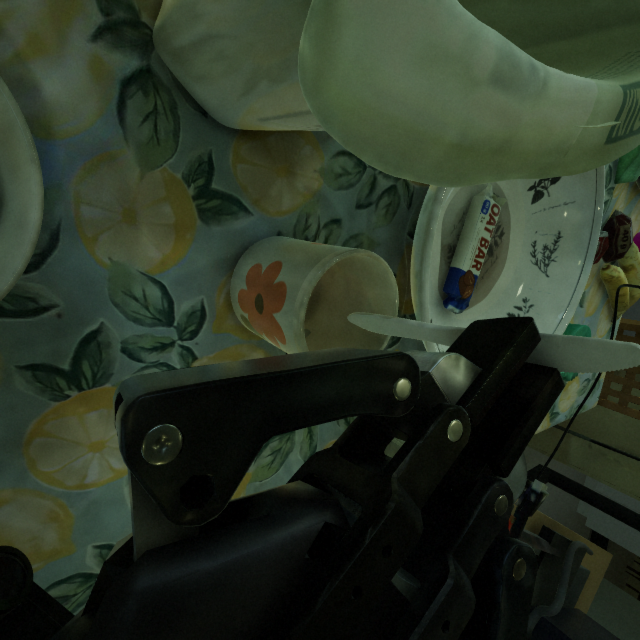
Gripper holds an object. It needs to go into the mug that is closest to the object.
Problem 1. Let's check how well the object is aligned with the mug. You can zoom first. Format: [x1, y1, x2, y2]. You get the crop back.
[260, 210, 470, 420]
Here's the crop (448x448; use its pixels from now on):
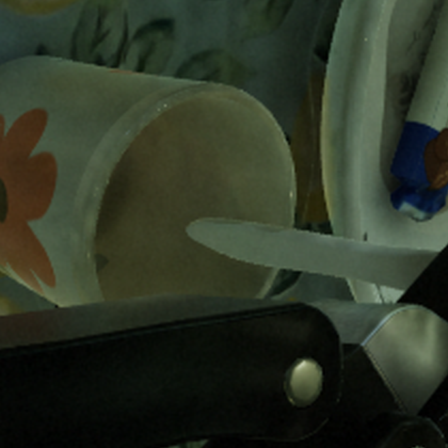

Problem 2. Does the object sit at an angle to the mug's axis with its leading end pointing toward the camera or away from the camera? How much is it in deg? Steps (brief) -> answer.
Leading end at (189, 231)
50 mm back along its center line: (286, 247)
If it were straight, that would be at (327, 282)
The difference has a component of 42.0 px toward the camera
At about 2.82 px/mm, that's 42.0 / 2.82 = 14.9 mm
Its rear end leans asin(14.9 / 50) = 17° that way, so its leading end points away from the camera
Answer: Away, 17 degrees

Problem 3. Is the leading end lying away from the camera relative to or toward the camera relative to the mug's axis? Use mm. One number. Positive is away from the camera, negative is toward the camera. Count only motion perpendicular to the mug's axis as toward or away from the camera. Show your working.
Leading end at (189, 231), mug at (200, 225)
Gap along the axis ≈ 9.7 mm
Pushed straight in, it lands at (167, 223)
Its miss has a component of 32.0 px toward the camera
Scale that way ≈ 2.53 px/mm
Offset = 32.0 / 2.53 = 12.6 mm
Answer: -12.6

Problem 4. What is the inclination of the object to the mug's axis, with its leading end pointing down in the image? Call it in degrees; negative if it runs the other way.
5
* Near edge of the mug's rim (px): (103, 190)
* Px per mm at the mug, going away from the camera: 2.5
